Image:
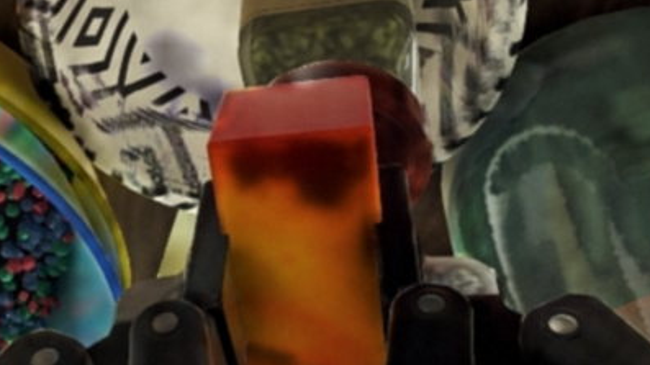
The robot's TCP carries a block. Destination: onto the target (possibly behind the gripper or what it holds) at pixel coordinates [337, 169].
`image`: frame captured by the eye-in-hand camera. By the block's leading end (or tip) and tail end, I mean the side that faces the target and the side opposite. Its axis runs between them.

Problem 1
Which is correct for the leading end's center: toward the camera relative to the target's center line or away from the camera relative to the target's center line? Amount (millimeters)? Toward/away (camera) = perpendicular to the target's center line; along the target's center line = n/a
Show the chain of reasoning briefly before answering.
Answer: Leading end at [312, 216], target at [337, 169]
Gap along the axis ≈ 23.4 mm
Pushed straight on, it lands at [311, 147]
Its miss has a component of 23.1 px toward the camera
Scale that way ≈ 3.4 px/mm
Offset = 23.1 / 3.4 = 6.8 mm
Answer: Toward, 6.8 mm

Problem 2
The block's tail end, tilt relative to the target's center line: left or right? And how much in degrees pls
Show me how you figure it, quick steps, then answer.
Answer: Leading end at [312, 216]
20 mm back along its center line: [309, 263]
If it were straight, that would be at [312, 286]
The difference has a component of 1.9 px left
At about 5.24 px/mm, that's 1.9 / 5.24 = 0.4 mm
Its tail end leans asin(0.4 / 20) = 1° that way, so its leading end points right
Answer: Left, 1°

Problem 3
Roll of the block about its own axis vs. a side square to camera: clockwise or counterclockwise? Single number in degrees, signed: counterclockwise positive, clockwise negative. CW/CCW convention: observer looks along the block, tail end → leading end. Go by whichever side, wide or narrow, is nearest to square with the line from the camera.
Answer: 9

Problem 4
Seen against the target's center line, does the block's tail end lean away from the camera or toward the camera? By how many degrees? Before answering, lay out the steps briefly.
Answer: Leading end at [312, 216]
20 mm back along its center line: [309, 263]
If it were straight, that would be at [312, 286]
The difference has a component of 20.1 px toward the camera
At about 3.65 px/mm, that's 20.1 / 3.65 = 5.5 mm
Its tail end leans asin(5.5 / 20) = 16° that way, so its leading end points away from the camera
Answer: Toward, 16°

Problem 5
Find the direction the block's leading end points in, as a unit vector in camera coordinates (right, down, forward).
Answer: [0.06, -0.44, 0.90]

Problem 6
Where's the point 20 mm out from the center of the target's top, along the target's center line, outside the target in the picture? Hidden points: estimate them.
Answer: [339, 228]

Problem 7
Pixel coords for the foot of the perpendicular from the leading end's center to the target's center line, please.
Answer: [340, 239]
